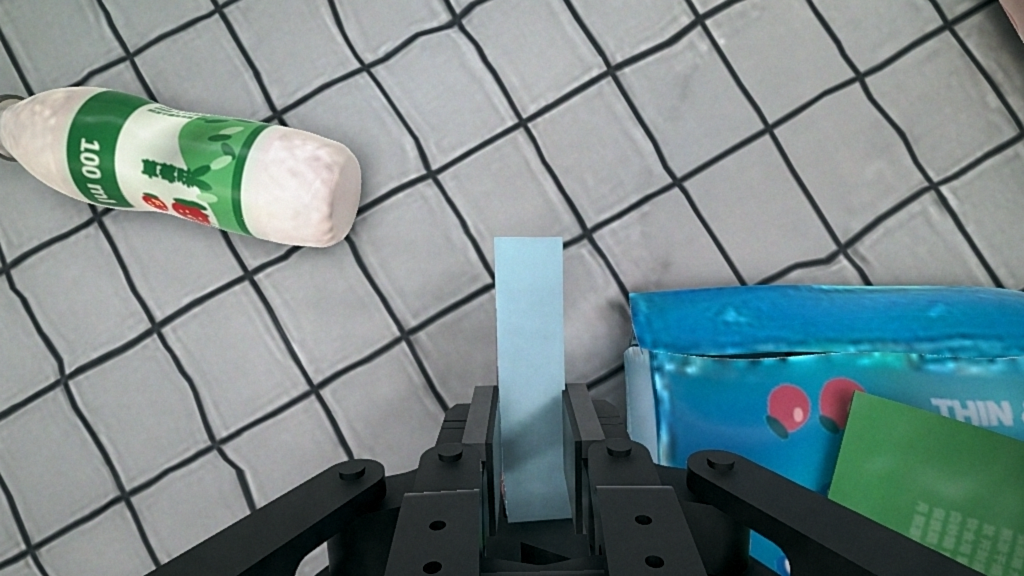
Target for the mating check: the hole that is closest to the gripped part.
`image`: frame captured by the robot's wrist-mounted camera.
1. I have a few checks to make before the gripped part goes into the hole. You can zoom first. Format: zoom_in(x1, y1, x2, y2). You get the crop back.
zoom_in(350, 230, 690, 570)
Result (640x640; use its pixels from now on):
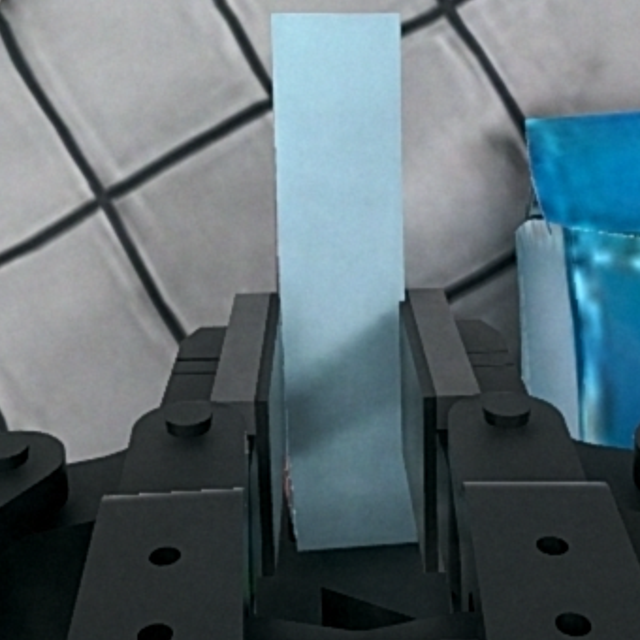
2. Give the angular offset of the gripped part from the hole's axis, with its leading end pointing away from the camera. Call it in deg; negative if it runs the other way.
1
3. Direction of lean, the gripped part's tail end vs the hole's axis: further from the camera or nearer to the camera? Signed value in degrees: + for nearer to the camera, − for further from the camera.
1
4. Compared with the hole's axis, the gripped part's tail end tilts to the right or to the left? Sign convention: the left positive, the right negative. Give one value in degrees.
-1
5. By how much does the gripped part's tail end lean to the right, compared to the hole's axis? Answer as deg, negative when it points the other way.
1
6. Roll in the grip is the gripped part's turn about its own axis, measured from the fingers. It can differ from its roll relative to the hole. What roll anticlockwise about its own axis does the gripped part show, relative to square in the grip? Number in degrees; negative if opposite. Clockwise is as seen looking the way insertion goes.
5
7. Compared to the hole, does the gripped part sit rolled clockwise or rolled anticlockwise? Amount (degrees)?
Anticlockwise, 6 degrees
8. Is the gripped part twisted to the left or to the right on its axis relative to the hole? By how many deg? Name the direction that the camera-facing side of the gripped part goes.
Right, 6 degrees
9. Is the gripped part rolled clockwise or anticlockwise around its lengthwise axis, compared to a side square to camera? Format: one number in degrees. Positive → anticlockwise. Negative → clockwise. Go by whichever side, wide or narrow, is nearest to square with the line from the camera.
6
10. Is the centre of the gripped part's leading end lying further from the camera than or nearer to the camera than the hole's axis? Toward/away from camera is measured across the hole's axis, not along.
Nearer
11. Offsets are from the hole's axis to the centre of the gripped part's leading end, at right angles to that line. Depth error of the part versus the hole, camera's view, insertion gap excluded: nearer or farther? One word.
nearer
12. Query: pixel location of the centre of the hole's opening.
(348, 508)
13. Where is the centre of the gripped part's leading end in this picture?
(348, 516)
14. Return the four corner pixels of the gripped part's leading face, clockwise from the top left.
(285, 492), (398, 484), (416, 541), (292, 551)
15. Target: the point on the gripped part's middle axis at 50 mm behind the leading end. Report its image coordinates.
(341, 193)
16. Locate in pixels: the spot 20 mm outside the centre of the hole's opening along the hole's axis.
(343, 387)
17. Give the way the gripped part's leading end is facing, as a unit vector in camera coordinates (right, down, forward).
[0.03, 0.98, 0.20]
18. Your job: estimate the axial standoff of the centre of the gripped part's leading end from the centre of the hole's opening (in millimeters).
1.4 mm
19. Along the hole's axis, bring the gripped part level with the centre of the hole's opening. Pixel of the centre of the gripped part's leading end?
(348, 524)
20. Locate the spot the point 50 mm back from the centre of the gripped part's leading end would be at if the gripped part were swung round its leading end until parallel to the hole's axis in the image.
(335, 191)
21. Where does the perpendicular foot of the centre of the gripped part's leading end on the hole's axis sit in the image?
(348, 500)
